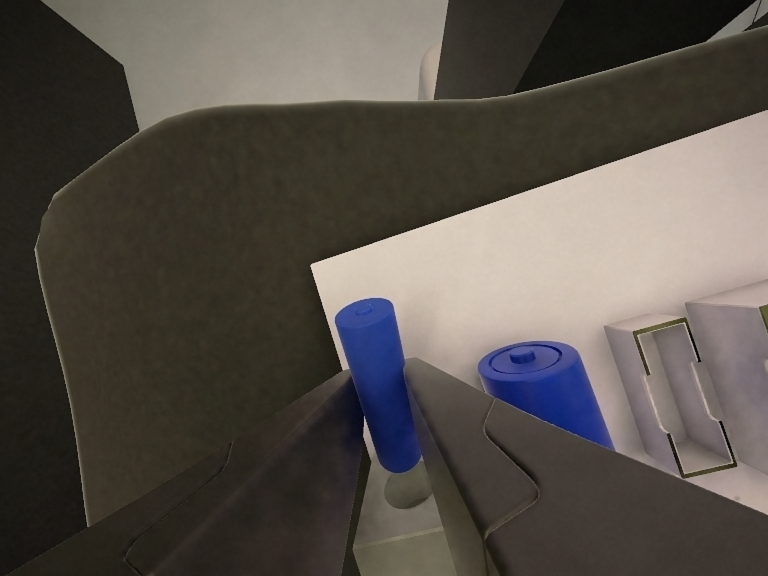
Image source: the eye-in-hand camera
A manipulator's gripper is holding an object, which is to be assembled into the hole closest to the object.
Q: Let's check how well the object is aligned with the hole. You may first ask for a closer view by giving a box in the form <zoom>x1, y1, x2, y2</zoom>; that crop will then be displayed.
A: <zoom>280, 300, 530, 550</zoom>
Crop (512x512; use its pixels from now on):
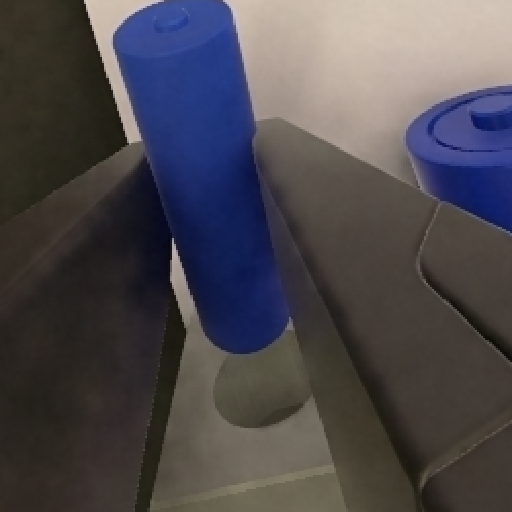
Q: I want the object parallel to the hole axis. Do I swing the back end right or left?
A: Left
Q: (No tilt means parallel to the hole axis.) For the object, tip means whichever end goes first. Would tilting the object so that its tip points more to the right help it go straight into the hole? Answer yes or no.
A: yes
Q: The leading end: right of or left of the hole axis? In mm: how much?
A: 0 mm
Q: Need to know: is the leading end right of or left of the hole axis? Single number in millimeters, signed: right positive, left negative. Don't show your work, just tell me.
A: 0
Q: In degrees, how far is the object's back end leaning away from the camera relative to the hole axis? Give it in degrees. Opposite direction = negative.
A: -23
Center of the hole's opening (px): (266, 373)
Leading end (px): (245, 305)
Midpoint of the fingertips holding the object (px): (220, 149)
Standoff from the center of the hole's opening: 11 mm
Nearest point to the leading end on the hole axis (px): (244, 306)
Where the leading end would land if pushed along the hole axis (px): (267, 372)
